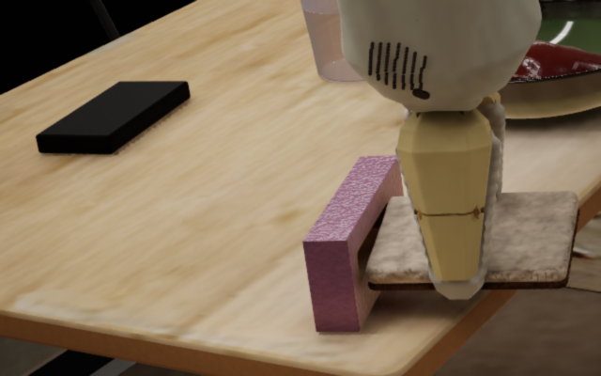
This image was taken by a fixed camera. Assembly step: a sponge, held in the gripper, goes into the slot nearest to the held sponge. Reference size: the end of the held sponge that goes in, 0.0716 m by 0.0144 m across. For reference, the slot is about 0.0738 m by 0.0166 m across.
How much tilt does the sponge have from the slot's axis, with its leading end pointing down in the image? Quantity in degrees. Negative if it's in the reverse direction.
0
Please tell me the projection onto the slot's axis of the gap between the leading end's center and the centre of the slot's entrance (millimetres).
2
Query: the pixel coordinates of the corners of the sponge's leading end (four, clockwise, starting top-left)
(387, 196), (390, 216), (366, 290), (362, 270)
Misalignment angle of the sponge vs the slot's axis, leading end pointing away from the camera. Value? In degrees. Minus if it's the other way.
-1
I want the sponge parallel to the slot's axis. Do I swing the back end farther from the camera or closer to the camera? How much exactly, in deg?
1° closer
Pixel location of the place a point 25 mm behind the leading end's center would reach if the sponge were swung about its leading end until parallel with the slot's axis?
(422, 241)
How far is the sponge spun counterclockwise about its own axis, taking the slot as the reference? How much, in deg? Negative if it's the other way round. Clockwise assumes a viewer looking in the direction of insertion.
+12
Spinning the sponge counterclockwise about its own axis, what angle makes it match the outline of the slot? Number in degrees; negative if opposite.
-12
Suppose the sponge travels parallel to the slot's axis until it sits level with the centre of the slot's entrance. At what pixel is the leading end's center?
(374, 242)
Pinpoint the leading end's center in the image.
(377, 242)
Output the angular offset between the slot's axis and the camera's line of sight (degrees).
75
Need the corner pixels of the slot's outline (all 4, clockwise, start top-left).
(388, 199), (391, 226), (360, 282), (356, 253)
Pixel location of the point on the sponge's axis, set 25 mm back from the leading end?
(422, 241)
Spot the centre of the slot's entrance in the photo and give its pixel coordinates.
(374, 239)
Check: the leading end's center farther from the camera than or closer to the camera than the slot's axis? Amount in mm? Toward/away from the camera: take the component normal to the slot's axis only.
2 mm closer
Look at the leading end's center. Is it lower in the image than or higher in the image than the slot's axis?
Lower
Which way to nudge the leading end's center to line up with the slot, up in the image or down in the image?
Up
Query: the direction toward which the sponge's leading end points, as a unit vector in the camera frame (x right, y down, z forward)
[-0.95, 0.03, 0.30]
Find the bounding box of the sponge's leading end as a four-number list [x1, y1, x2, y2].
[362, 196, 390, 290]
